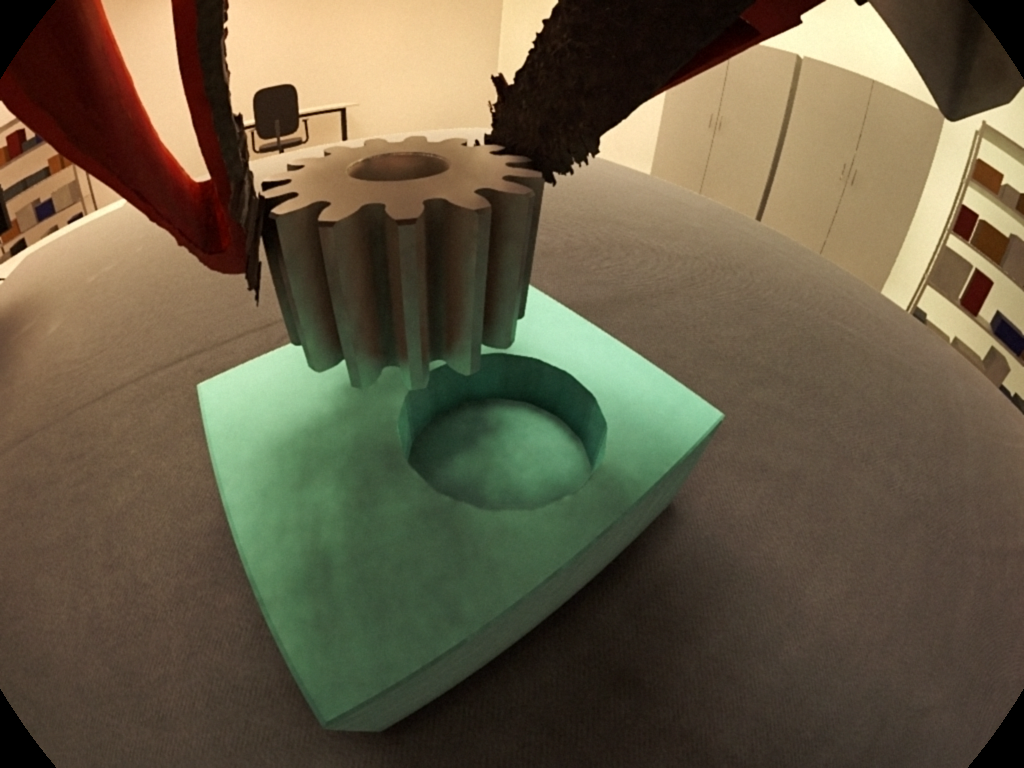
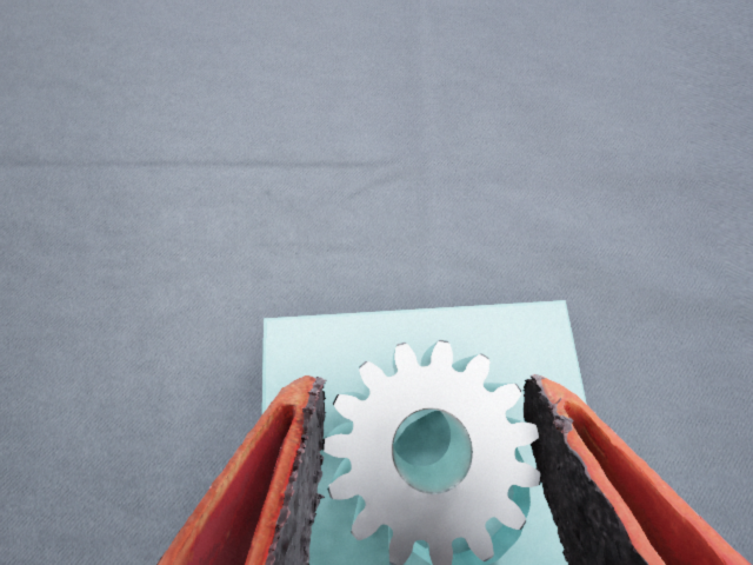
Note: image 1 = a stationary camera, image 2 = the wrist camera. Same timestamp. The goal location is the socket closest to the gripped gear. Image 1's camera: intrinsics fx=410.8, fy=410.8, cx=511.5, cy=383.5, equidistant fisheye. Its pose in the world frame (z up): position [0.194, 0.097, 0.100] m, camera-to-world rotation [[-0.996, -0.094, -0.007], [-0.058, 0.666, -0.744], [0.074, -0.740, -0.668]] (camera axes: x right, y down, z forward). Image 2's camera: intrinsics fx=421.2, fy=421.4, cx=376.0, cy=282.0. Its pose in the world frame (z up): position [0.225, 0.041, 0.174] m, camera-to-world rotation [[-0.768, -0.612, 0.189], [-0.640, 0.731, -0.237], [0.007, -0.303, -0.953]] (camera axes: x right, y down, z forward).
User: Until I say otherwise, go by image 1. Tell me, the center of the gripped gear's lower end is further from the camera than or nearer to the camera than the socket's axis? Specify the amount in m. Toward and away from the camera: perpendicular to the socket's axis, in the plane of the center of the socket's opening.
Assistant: 0.007 m further
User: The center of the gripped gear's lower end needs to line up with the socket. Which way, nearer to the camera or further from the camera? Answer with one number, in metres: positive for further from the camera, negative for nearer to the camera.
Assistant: -0.007
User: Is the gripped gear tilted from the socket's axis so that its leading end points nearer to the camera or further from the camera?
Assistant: further
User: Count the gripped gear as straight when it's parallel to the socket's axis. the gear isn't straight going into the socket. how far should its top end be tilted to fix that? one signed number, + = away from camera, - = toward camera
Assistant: +4.4°
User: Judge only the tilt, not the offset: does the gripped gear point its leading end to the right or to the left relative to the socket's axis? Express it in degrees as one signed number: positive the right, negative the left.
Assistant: -1.0
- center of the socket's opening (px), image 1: (503, 418)
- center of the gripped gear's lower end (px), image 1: (405, 304)
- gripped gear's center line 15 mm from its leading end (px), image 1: (400, 228)
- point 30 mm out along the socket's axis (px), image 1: (515, 286)
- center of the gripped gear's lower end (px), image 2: (420, 434)
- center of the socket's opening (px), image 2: (456, 485)
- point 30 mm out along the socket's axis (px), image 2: (481, 506)
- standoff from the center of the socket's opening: 0.023 m
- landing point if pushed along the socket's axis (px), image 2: (412, 431)
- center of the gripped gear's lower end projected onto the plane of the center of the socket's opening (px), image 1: (414, 397)
